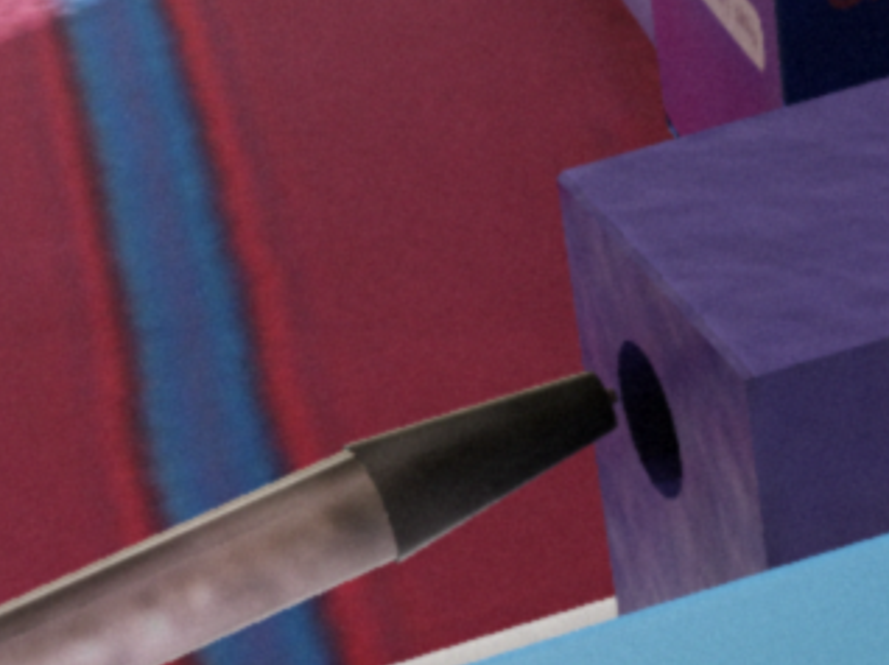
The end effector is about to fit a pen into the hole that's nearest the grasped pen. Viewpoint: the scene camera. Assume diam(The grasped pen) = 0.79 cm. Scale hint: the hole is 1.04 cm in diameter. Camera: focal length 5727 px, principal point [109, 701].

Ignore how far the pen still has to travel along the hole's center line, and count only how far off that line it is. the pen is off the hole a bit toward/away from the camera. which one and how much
toward, 3.1 mm
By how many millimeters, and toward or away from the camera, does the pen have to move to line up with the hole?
3.1 mm away from the camera.
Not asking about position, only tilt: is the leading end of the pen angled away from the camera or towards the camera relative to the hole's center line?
Towards
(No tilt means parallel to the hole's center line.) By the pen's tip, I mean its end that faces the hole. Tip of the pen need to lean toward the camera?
No
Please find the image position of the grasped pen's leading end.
[616, 393]
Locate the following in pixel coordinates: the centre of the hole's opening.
[649, 420]
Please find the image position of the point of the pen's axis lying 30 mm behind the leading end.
[181, 590]
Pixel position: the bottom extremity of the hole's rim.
[673, 501]
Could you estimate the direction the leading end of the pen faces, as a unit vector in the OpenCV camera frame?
[0.90, -0.41, 0.12]
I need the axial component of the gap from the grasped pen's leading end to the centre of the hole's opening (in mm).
2.4 mm
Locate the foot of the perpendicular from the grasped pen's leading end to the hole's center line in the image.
[614, 431]
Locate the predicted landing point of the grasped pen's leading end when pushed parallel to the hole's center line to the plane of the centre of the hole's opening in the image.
[652, 382]
